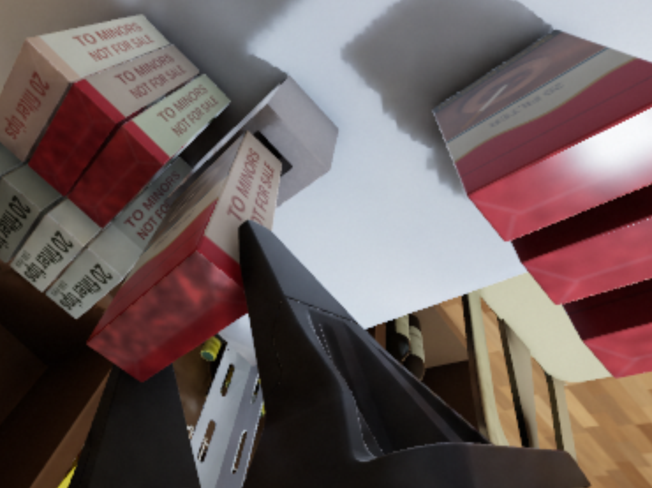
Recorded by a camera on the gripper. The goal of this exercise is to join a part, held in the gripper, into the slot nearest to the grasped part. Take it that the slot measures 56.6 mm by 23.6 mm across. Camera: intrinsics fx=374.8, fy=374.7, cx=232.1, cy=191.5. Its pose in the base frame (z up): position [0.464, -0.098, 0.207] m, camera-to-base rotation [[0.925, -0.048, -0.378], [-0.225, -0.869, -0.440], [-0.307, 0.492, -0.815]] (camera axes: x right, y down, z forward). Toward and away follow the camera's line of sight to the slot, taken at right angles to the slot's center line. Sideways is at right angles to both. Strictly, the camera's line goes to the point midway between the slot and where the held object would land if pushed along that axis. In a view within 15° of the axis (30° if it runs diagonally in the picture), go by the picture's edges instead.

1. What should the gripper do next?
Swing the part's rear end 6° left and 6° farther from the camera, pivoting on its leading end. Move the part 4.0 mm right. Then push it straight in.
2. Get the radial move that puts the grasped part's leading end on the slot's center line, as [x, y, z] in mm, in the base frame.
[2.8, -2.9, 0.0]
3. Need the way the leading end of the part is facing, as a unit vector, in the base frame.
[-0.14, -0.01, -0.99]
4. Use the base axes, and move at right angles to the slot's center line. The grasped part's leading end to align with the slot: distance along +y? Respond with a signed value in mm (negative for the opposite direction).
-2.9
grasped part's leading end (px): (224, 183)
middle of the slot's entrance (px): (235, 182)
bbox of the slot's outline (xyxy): [185, 129, 293, 225]
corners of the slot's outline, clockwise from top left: (185, 195), (258, 129), (293, 167), (217, 225)
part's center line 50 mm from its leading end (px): (198, 246)
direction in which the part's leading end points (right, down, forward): [0.17, -0.47, 0.86]
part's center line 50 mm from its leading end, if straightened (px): (181, 247)
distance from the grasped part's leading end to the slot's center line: 4.0 mm
